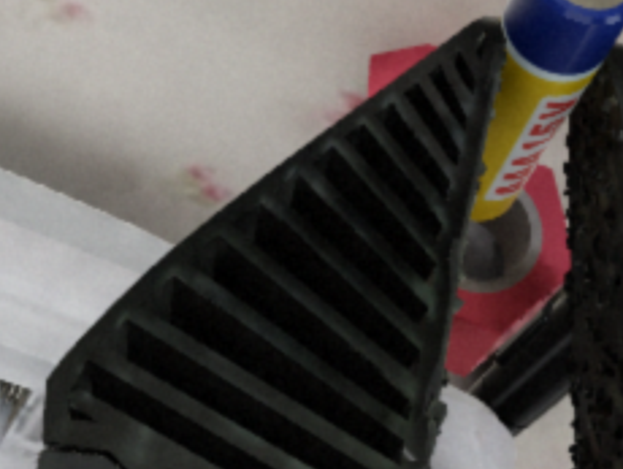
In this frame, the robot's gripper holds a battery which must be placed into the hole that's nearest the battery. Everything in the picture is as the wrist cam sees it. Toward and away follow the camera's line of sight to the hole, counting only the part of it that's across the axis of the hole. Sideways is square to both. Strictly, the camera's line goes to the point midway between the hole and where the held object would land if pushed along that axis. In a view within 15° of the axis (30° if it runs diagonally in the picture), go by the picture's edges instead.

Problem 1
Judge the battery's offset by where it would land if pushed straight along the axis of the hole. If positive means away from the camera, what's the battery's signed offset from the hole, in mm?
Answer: +1 mm
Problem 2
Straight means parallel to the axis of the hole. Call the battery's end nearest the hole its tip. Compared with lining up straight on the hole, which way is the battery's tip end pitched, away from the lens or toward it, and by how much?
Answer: Toward the lens, 3°
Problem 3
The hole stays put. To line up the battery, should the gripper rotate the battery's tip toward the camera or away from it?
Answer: Rotate the tip 3° away from the camera.
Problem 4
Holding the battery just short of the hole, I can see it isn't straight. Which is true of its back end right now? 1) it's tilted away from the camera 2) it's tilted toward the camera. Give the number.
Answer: 1
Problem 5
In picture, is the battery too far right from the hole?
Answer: No
